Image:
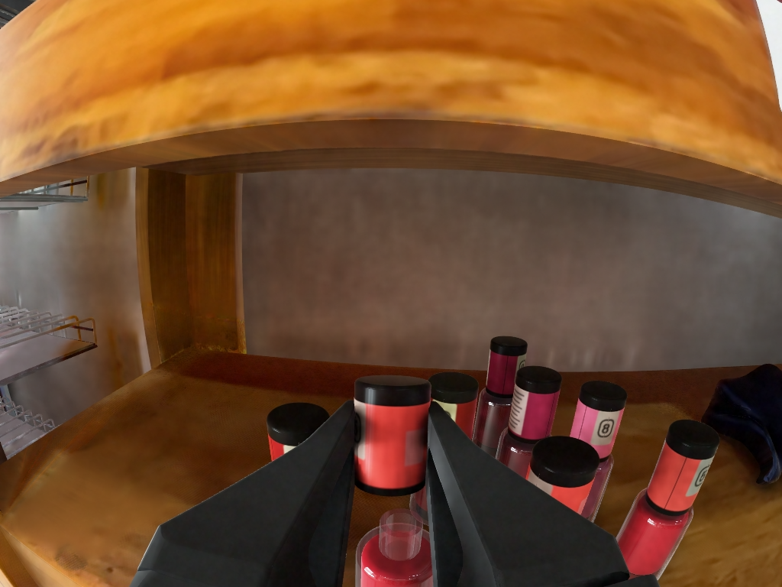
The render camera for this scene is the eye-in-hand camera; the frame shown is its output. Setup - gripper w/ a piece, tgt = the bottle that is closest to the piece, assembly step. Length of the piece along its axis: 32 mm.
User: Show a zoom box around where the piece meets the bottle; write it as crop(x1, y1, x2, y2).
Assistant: crop(250, 317, 520, 587)
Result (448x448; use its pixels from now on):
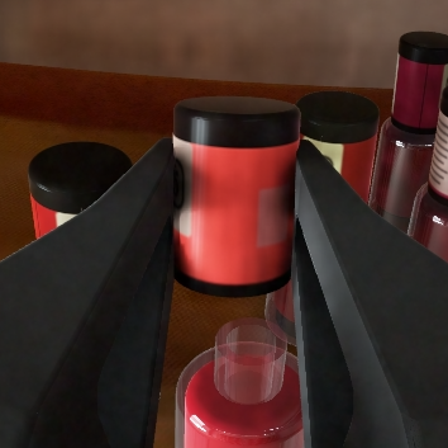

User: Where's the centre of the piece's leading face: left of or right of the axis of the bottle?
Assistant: left

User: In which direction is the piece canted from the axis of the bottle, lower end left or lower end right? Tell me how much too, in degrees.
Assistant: 1° right

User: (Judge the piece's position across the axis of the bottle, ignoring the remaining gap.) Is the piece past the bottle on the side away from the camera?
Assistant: Yes

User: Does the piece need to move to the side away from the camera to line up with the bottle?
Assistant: No

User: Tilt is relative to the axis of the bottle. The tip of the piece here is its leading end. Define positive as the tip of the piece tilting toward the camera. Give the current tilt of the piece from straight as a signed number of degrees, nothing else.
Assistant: 15

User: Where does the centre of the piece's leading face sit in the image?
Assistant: (231,272)

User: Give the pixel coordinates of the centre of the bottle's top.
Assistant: (251,340)

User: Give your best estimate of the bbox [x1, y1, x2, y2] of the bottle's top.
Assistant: [214, 317, 287, 366]

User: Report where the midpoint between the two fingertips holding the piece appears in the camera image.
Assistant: (235,165)

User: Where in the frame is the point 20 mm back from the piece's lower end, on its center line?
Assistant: (235,169)

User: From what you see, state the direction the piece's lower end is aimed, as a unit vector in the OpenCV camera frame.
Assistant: [-0.03, 1.00, -0.07]

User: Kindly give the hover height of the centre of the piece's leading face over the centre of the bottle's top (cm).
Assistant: 1.0

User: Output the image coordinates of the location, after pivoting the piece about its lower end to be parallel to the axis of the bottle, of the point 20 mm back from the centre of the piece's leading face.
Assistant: (235,181)

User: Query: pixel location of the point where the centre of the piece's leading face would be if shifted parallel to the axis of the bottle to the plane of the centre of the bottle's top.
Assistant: (230,311)

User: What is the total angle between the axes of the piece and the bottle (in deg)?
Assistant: 15
